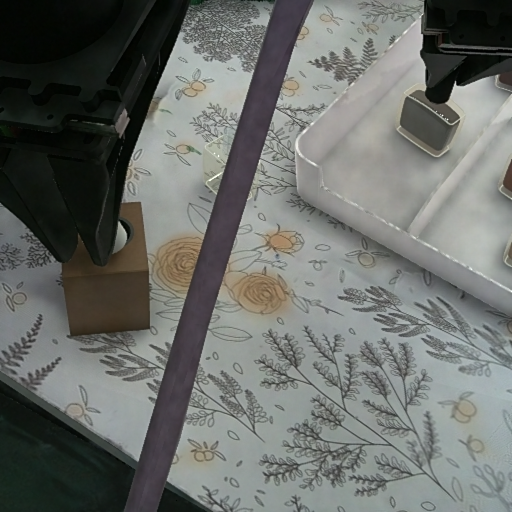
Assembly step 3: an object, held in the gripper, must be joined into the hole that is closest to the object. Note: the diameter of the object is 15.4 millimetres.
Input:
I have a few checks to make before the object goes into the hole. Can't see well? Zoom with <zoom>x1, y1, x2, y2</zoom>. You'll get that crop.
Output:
<zoom>60, 200, 160, 300</zoom>
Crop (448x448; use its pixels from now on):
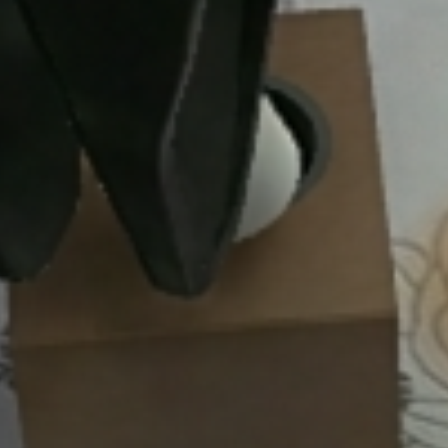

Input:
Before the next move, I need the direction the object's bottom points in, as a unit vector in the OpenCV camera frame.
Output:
[0.19, 0.47, 0.86]

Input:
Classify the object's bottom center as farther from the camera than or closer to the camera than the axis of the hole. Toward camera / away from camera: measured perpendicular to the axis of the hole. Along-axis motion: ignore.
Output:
Closer

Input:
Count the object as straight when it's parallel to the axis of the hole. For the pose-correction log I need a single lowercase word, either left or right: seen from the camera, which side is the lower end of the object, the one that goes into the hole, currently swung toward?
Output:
right

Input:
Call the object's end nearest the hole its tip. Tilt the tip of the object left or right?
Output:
Left

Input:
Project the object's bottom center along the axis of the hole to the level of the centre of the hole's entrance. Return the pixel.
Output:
(234, 217)

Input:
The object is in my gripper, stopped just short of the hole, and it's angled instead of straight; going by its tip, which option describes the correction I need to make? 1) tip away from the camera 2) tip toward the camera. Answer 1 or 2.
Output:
2

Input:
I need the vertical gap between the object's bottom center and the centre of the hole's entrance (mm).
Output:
5.9 mm

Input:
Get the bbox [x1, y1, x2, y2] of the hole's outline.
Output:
[148, 81, 317, 208]

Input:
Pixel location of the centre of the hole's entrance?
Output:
(233, 144)

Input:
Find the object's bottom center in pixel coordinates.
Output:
(231, 181)
